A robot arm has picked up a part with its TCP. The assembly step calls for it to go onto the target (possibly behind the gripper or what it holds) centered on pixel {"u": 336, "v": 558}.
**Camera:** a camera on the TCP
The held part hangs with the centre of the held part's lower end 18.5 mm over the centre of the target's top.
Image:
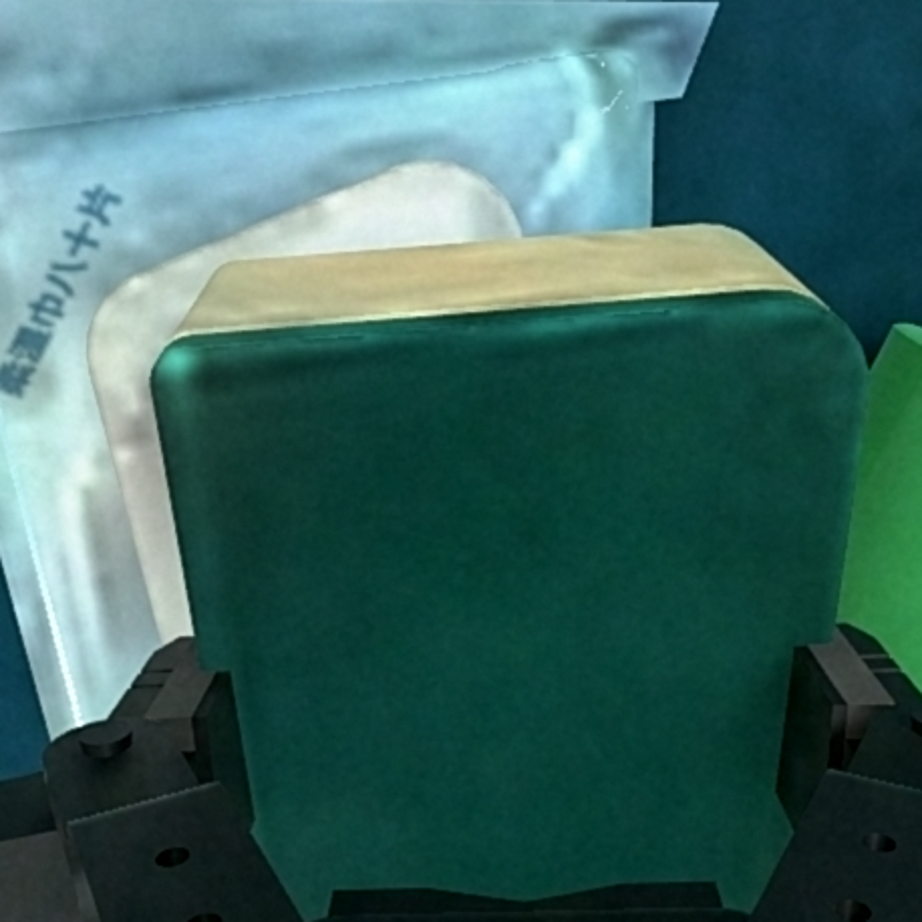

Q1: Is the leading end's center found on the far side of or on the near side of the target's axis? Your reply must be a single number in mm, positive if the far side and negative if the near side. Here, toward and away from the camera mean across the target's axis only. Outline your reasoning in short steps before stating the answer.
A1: Leading end at (502, 592), target at (336, 558)
Gap along the axis ≈ 18.5 mm
Pushed straight on, it lands at (495, 542)
Its miss has a component of 19.5 px to the near side
Scale that way ≈ 5.49 px/mm
Offset = 19.5 / 5.49 = 3.6 mm
=> -3.6
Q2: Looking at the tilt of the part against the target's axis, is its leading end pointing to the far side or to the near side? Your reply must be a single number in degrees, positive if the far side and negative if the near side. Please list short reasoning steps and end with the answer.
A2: Leading end at (502, 592)
30 mm back along its center line: (517, 712)
If it were straight, that would be at (517, 700)
The difference has a component of 12.6 px to the far side
At about 6.7 px/mm, that's 12.6 / 6.7 = 1.9 mm
Its tail end leans asin(1.9 / 30) = 4° that way, so its leading end points to the near side
=> -4
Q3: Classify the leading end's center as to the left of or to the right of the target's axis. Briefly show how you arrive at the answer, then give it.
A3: Leading end at (502, 592), target at (336, 558)
Gap along the axis ≈ 18.5 mm
Pushed straight on, it lands at (495, 542)
Its miss has a component of 159.2 px right
Scale that way ≈ 6.07 px/mm
Offset = 159.2 / 6.07 = 26.2 mm
=> Right
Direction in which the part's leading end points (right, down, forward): [-0.07, -0.48, 0.87]
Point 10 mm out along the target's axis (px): (331, 585)
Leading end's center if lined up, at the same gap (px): (327, 611)
